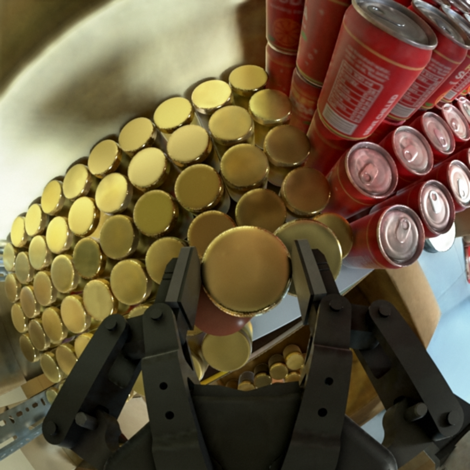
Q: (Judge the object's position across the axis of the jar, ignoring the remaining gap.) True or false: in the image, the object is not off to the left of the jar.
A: True

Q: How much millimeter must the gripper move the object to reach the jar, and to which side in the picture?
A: 18.2 mm to the left

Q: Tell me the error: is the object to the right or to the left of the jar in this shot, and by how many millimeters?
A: To the right, 18.2 millimeters

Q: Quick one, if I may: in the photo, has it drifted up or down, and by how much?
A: Up, 20.9 mm

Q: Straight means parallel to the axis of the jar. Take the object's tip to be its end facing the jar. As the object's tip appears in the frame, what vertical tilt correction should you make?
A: Tip tilted up
